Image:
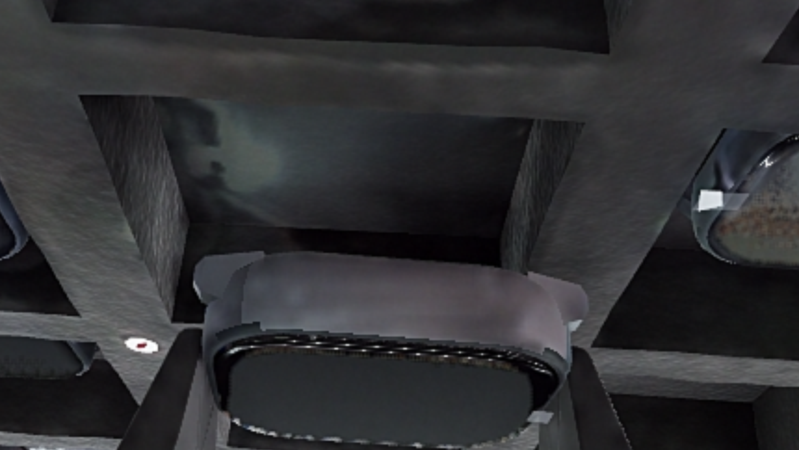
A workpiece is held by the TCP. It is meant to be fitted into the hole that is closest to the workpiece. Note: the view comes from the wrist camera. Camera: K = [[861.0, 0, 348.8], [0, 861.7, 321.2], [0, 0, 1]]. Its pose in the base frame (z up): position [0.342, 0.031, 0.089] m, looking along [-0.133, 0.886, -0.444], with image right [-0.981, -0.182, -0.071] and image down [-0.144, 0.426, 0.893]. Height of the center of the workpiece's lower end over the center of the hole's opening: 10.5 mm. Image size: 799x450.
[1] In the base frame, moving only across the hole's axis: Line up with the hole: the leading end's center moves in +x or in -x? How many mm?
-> +x, 7.6 mm
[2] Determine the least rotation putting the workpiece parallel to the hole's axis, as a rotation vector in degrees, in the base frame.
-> [0, 1, 0]
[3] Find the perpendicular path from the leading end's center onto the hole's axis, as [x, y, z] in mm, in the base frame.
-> [7.6, 2.5, 0.0]
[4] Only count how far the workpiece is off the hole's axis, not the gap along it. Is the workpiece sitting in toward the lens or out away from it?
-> in
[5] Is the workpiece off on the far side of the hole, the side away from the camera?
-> No
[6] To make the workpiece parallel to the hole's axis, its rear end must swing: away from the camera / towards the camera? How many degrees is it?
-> 0°
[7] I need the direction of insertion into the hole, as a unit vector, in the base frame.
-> [0.00, 0.00, -1.00]
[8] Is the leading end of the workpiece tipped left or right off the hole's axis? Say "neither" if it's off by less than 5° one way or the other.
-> neither
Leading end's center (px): (382,307)
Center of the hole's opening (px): (331,242)
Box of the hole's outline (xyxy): [73, 88, 587, 343]
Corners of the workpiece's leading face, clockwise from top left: (235,235), (555,260), (496,362), (246,344)
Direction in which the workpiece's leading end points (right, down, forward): [0.05, -0.90, 0.44]
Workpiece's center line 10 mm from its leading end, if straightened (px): (378,374)
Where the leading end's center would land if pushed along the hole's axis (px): (386,241)
